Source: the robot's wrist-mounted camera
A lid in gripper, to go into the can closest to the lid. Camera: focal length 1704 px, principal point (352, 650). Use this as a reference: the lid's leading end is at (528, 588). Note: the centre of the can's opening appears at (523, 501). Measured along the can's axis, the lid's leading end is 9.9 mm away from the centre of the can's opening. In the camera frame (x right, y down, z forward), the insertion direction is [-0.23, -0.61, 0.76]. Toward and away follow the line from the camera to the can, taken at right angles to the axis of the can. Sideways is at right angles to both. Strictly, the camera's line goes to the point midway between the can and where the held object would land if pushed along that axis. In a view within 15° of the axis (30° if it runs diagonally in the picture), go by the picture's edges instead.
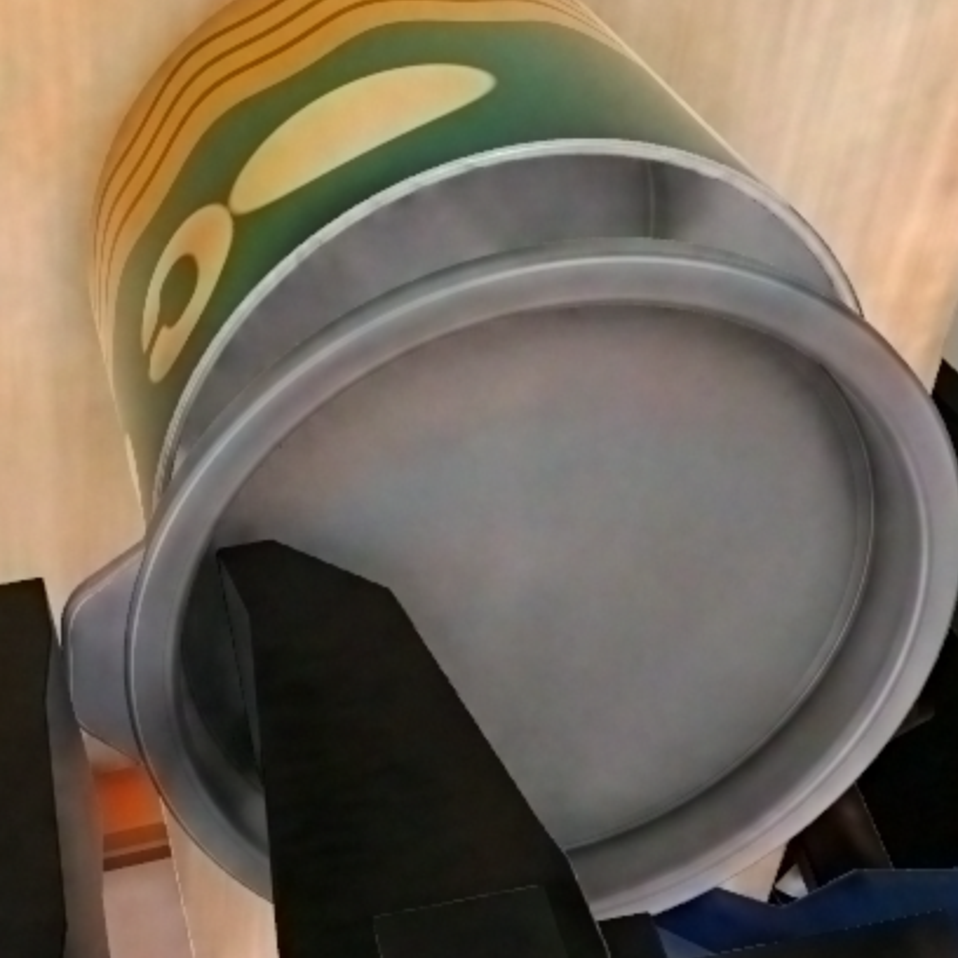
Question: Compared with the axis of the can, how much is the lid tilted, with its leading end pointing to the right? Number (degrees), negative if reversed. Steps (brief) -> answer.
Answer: Leading end at (528, 588)
10 mm back along its center line: (560, 662)
If it were straight, that would be at (567, 663)
The difference has a component of 5.4 px to the left
At about 12.98 px/mm, that's 5.4 / 12.98 = 0.4 mm
Its tail end leans asin(0.4 / 10) = 2° that way, so its leading end points to the right
=> 2

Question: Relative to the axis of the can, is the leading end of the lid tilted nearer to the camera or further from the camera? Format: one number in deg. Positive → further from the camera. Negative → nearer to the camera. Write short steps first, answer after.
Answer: If it were straight, the lid would be seen about 41° from end-on
It's seen about 38° from end-on
Its tail end leans 41 - 38 = 3° nearer to the camera, so its leading end points further from the camera
=> 3
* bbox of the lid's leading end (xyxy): [173, 258, 867, 849]
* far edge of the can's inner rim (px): (640, 722)
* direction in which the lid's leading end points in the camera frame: [-0.17, -0.60, 0.78]
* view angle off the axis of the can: 38°
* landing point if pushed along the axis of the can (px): (493, 522)
